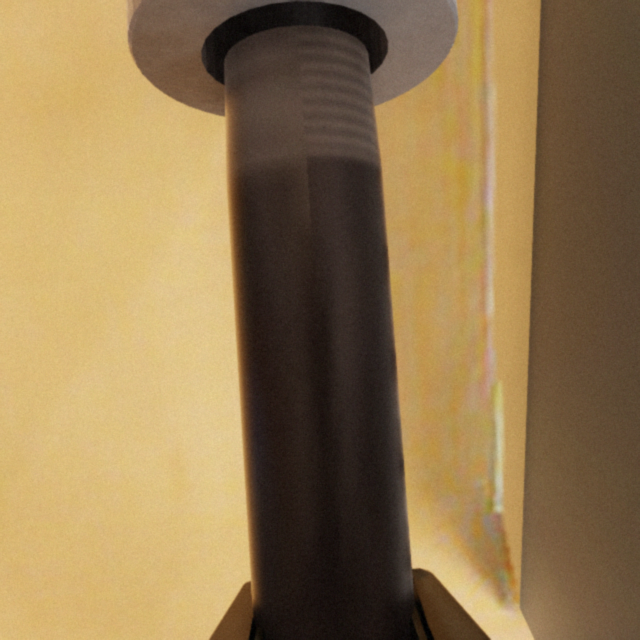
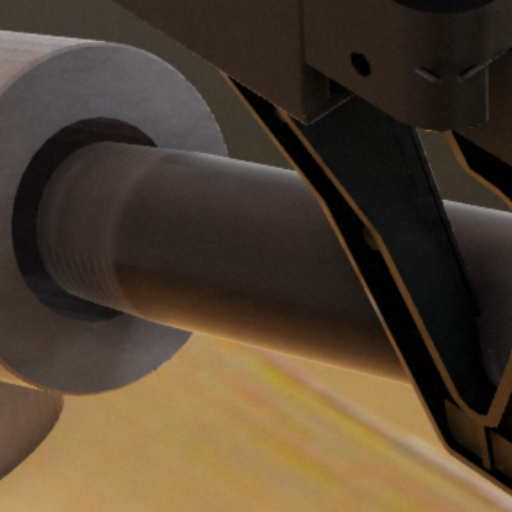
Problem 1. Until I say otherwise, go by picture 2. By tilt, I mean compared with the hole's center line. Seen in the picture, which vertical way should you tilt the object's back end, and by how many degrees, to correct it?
Up, 1.9°
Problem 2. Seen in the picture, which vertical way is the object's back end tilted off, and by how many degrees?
Down, 1.9°
